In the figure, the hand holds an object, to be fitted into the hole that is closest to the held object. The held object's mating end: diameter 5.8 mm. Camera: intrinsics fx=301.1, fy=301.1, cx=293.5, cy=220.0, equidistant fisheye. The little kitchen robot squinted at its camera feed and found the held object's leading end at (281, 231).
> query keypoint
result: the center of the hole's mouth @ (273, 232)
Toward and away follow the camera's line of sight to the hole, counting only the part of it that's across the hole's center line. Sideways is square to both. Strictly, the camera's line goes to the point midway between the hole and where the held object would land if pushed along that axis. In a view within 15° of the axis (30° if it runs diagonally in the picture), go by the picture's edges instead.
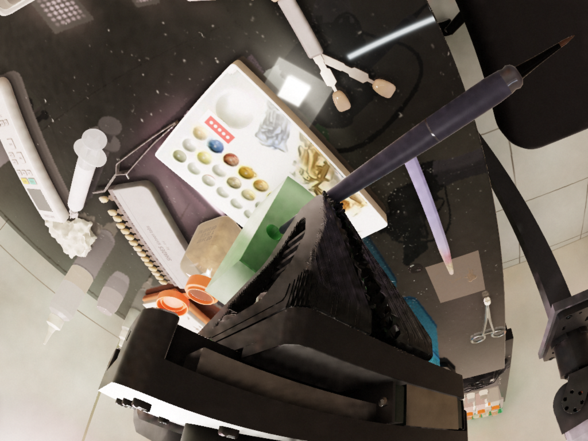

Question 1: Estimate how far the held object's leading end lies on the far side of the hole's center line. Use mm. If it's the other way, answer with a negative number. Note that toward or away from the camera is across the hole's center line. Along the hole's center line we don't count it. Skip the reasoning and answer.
4.6
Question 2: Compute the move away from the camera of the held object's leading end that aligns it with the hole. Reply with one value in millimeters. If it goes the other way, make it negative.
-4.6
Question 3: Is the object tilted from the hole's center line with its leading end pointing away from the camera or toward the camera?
Away
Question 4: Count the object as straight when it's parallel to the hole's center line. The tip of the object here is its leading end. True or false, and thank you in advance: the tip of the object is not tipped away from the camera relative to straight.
False
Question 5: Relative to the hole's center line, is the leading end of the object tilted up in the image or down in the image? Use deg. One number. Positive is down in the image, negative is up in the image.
-4
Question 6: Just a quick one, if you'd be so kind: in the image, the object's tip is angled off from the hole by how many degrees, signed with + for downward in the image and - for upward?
-4°
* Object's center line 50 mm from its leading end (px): (346, 188)
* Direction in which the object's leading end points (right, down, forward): [-0.58, 0.39, 0.72]
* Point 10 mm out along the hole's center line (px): (284, 222)
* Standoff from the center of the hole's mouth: 0.6 mm
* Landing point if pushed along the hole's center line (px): (280, 231)
